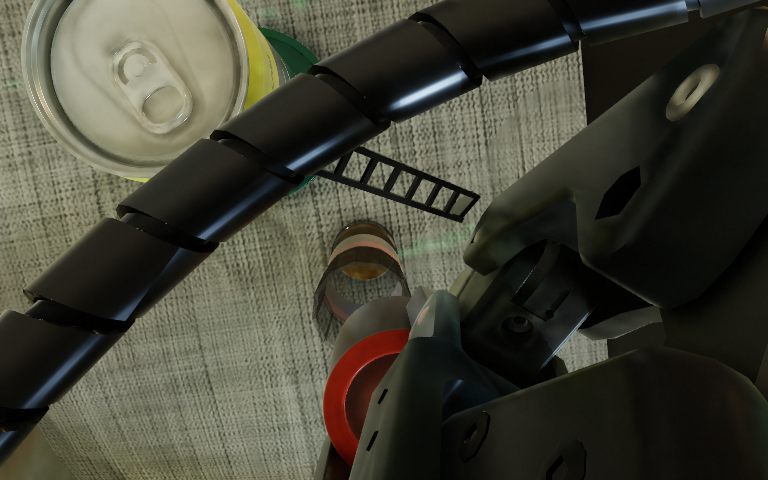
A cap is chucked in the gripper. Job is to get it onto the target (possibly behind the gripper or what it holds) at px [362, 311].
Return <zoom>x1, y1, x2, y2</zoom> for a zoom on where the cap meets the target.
<zoom>270, 180, 570, 480</zoom>
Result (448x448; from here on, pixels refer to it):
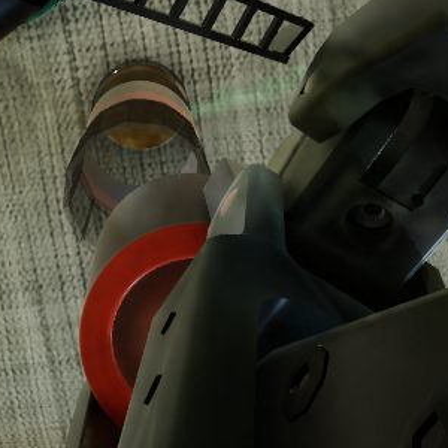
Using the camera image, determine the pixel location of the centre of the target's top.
(138, 196)
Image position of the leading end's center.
(190, 266)
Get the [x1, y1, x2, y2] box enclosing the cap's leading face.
[94, 172, 285, 358]
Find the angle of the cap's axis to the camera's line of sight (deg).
16.8
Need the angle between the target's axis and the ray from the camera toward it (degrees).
15.4
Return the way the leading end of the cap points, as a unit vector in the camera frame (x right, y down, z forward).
[0.00, -0.07, 1.00]
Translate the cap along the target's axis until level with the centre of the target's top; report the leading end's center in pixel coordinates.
(187, 245)
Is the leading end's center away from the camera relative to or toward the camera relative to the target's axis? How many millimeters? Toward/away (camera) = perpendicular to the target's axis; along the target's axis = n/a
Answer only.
12 mm away
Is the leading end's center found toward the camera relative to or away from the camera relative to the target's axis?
away
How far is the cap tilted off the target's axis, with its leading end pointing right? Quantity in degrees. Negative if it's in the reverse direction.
+1.0
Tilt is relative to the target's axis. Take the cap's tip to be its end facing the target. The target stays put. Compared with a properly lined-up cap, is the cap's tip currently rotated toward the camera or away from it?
The tip is rotated 3.6° away from the camera.
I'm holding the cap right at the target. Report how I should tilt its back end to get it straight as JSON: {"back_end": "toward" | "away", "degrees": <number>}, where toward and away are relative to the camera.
{"back_end": "away", "degrees": 3.6}
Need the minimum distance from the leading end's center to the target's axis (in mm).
15
